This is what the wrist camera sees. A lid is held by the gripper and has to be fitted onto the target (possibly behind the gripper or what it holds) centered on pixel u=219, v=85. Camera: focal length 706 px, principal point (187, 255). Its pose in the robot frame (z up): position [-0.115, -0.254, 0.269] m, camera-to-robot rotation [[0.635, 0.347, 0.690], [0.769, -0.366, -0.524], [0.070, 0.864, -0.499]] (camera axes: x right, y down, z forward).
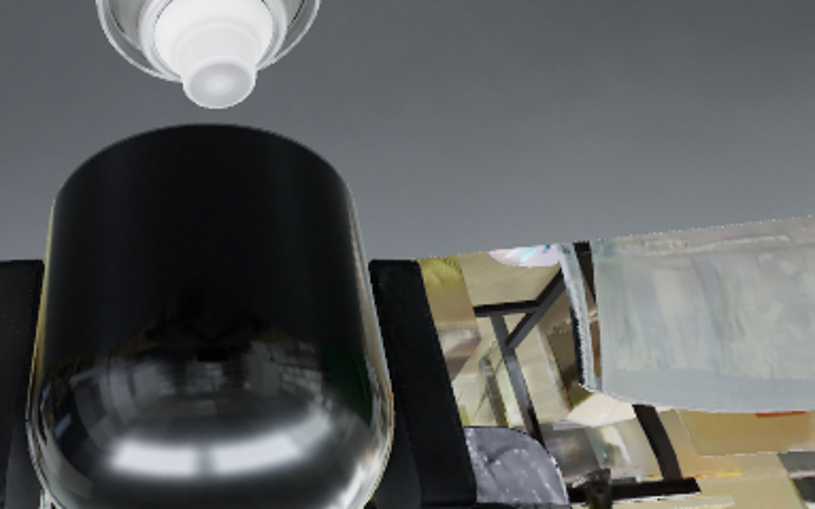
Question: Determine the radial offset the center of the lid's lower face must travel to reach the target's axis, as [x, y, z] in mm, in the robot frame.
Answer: [6.9, 3.0, 0.0]
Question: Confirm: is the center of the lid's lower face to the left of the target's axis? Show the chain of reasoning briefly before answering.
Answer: Leading end at (203, 235), target at (219, 85)
Gap along the axis ≈ 38.0 mm
Pushed straight on, it lands at (187, 75)
Its miss has a component of 30.9 px to the left
Scale that way ≈ 4.91 px/mm
Offset = 30.9 / 4.91 = 6.3 mm
Final answer: yes
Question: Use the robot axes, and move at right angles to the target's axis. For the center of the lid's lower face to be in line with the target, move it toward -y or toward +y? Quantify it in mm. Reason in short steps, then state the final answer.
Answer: Move to the right ≈ 6.3 mm, along [0.56, 0.83, 0.00]
Move away from the viewer ≈ 4.0 mm, along [0.83, -0.56, 0.00]
y: 6.3 × 0.83 + 4.0 × -0.56 = 3.0 mm
Final answer: +y, 3.0 mm
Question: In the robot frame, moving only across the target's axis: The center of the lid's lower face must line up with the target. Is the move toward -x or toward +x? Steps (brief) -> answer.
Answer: Move to the right ≈ 6.3 mm, along [0.56, 0.83, 0.00]
Move away from the viewer ≈ 4.0 mm, along [0.83, -0.56, 0.00]
x: 6.3 × 0.56 + 4.0 × 0.83 = 6.8 mm
Final answer: +x
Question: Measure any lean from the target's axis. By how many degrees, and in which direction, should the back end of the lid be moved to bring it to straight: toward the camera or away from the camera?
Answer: 7°, away from the camera
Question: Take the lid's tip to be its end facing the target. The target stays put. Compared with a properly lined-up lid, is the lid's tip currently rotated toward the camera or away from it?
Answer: The tip is rotated 7° away from the camera.
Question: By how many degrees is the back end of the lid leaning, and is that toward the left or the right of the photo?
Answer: 3°, toward the left.
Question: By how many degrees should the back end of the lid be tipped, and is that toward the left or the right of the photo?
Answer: 3°, toward the right.
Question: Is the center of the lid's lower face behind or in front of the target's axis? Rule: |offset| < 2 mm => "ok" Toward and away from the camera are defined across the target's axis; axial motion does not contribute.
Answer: in front
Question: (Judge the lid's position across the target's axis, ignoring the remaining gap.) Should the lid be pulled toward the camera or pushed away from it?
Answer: pushed
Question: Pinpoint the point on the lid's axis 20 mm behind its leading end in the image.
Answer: (206, 334)
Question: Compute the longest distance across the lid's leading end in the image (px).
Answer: 306 px
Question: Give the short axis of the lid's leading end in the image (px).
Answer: 193 px
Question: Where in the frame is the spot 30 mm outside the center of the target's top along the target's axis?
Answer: (235, 206)
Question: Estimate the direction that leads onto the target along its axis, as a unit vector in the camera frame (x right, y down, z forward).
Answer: [-0.07, -0.86, 0.50]
